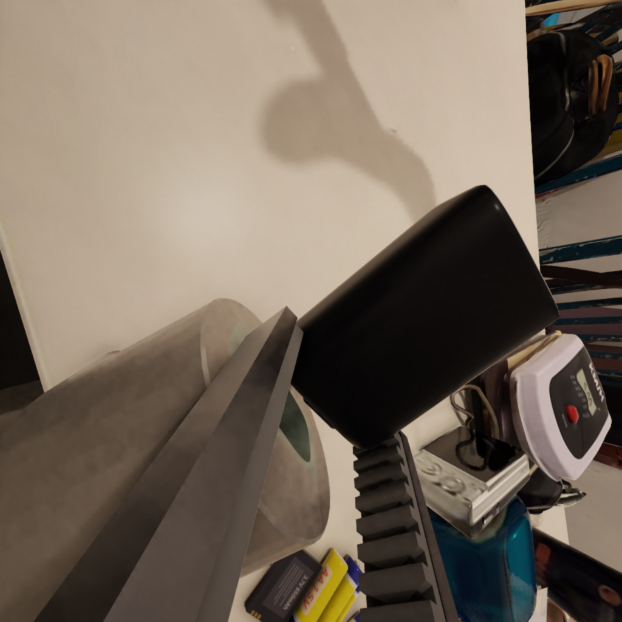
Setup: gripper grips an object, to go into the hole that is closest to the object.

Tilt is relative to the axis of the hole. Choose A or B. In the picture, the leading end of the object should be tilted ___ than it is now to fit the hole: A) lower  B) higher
B

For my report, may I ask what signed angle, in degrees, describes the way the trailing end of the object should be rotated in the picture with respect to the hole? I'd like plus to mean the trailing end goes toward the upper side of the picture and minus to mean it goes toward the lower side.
-10°

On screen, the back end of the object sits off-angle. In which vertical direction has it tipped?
Up

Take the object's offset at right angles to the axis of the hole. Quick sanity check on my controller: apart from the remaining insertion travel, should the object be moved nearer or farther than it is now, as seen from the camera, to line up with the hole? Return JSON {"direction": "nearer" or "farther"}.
{"direction": "farther"}

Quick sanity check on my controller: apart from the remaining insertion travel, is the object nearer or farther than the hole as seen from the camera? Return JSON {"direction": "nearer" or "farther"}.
{"direction": "nearer"}

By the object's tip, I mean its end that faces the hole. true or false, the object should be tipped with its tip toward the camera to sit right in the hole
true

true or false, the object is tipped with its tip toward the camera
false

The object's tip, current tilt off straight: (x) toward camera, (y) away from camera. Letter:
y

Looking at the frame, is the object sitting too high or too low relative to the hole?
Too low

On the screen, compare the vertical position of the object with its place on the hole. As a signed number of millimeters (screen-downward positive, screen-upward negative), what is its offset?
+4.8 mm

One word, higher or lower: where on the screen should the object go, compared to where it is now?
higher
